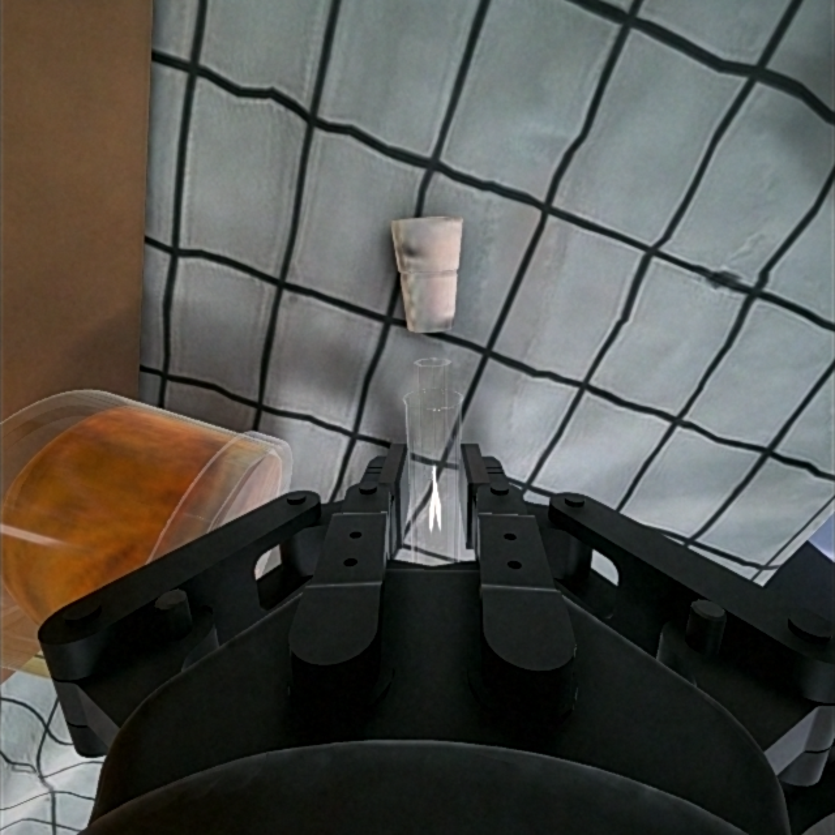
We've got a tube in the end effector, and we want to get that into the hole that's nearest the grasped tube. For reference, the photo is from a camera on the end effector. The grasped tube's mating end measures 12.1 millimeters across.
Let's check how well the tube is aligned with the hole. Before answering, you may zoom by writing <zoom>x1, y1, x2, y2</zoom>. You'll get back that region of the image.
<zoom>330, 240, 520, 430</zoom>
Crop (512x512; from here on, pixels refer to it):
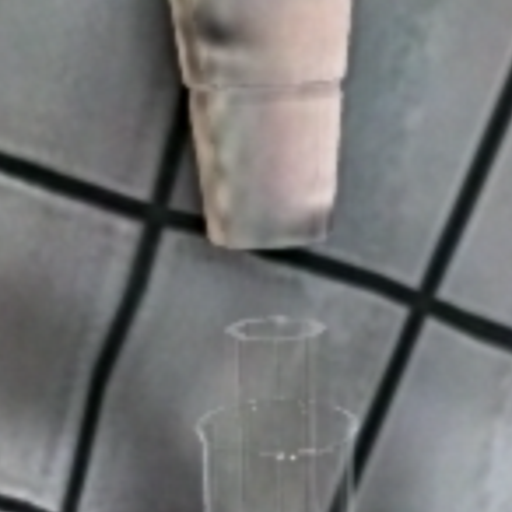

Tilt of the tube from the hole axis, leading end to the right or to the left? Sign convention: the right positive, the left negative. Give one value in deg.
1

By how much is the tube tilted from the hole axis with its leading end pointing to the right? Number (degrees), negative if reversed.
1

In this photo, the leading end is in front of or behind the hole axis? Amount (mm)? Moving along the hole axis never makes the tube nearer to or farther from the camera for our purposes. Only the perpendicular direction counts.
Can't tell exactly from this view: probably between 7.0 mm in front and 3.0 mm behind. I'd look again from closer, or from another side.

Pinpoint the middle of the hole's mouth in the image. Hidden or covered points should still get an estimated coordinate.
(270, 237)

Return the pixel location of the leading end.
(275, 328)

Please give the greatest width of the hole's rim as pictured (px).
110

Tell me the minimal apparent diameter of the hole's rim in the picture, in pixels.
20

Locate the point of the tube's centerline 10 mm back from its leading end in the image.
(276, 405)

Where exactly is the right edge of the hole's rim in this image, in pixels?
(325, 235)

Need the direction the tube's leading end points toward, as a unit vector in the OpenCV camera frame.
[-0.03, -0.93, -0.36]

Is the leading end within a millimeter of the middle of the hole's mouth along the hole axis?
No

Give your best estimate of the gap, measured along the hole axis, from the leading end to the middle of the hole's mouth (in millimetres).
11.3

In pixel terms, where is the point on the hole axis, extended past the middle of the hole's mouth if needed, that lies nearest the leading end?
(273, 328)

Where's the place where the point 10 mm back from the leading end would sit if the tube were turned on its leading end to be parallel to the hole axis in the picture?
(278, 404)

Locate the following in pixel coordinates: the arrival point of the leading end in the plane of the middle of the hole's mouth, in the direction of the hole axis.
(272, 237)
